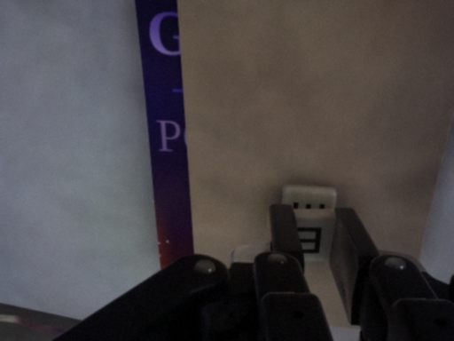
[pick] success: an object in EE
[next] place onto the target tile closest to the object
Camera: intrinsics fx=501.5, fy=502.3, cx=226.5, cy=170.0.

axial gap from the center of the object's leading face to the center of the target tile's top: 11 mm
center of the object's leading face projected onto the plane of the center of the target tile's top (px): (307,212)
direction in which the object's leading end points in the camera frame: [0.02, -0.52, 0.86]
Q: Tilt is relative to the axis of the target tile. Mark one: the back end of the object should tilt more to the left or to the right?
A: left
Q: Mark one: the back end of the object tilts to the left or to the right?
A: right
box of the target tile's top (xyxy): [280, 189, 337, 236]
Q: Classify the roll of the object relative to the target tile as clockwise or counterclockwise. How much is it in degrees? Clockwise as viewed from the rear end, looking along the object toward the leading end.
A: 0 degrees
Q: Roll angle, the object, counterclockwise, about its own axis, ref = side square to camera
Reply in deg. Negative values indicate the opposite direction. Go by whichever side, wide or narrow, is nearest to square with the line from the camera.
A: -12
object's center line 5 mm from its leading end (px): (308,240)
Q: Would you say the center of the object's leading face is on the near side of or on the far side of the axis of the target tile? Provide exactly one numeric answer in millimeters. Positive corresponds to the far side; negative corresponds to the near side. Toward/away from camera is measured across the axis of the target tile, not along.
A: 0
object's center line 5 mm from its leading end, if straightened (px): (306,239)
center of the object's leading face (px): (306,230)
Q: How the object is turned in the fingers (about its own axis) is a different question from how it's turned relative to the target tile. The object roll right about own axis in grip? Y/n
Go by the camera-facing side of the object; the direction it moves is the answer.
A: no
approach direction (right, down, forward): [0.16, -0.51, 0.85]
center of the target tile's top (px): (307,213)
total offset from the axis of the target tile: 0 mm
